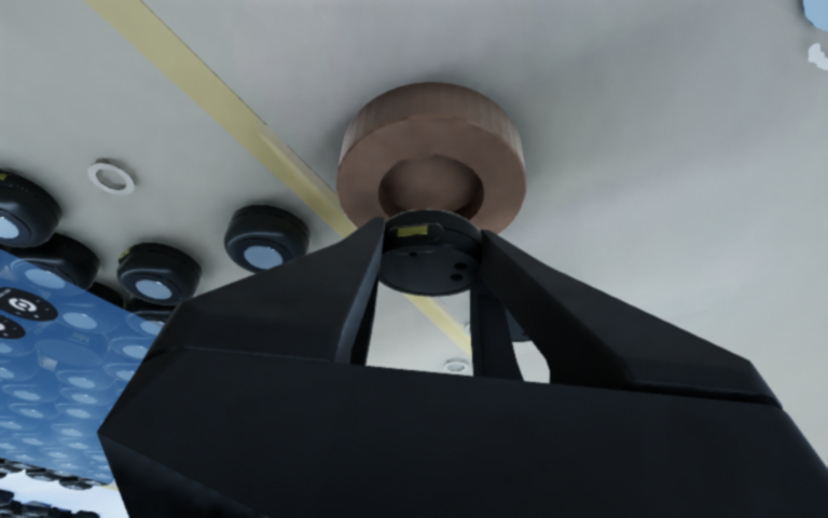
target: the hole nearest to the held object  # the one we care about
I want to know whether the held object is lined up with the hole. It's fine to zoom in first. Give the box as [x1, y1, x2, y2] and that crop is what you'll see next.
[310, 110, 520, 320]
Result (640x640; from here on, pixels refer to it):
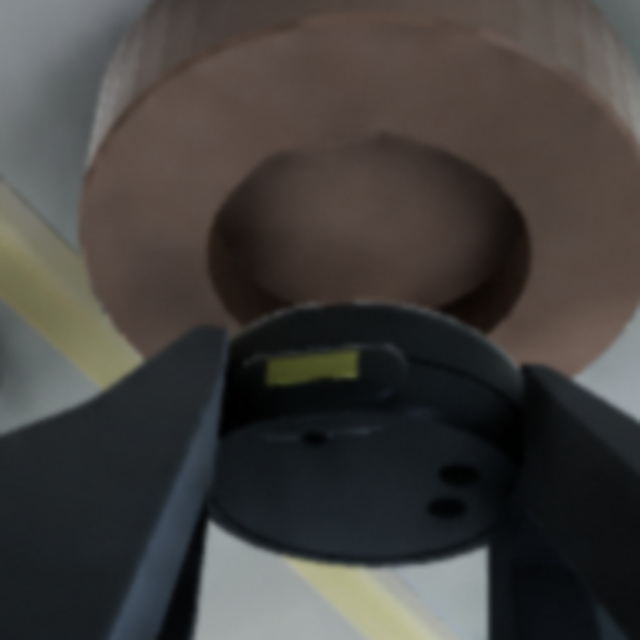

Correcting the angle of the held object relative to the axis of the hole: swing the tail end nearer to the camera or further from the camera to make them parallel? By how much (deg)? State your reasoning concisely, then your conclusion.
If it were straight, the held object would be seen about 48° from end-on
It's seen about 58° from end-on
Its tail end leans 58 - 48 = 10° further from the camera, so its leading end points nearer to the camera
Final answer: 10 degrees nearer

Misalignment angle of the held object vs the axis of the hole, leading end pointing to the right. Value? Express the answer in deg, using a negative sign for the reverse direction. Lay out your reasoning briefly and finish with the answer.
Leading end at [365, 370]
10 mm back along its center line: [359, 469]
If it were straight, that would be at [363, 459]
The difference has a component of 3.6 px to the left
At about 11.82 px/mm, that's 3.6 / 11.82 = 0.3 mm
Its tail end leans asin(0.3 / 10) = 2° that way, so its leading end points to the right
Final answer: +2

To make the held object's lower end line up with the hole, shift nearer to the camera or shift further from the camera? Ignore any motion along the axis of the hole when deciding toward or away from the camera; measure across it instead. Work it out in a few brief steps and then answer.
Leading end at [365, 370], hole at [367, 261]
Gap along the axis ≈ 16.1 mm
Pushed straight in, it lands at [366, 244]
Its miss has a component of 17.1 px nearer to the camera
Scale that way ≈ 7.56 px/mm
Offset = 17.1 / 7.56 = 2.3 mm
Final answer: further

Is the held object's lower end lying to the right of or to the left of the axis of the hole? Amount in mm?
0.1 mm left

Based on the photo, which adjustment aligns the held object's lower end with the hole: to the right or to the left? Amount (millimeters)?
0.1 mm right

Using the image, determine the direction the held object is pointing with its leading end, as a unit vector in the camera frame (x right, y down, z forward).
[0.06, -0.87, 0.48]

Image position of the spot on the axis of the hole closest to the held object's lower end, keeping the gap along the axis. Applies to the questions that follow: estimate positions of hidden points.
[365, 387]
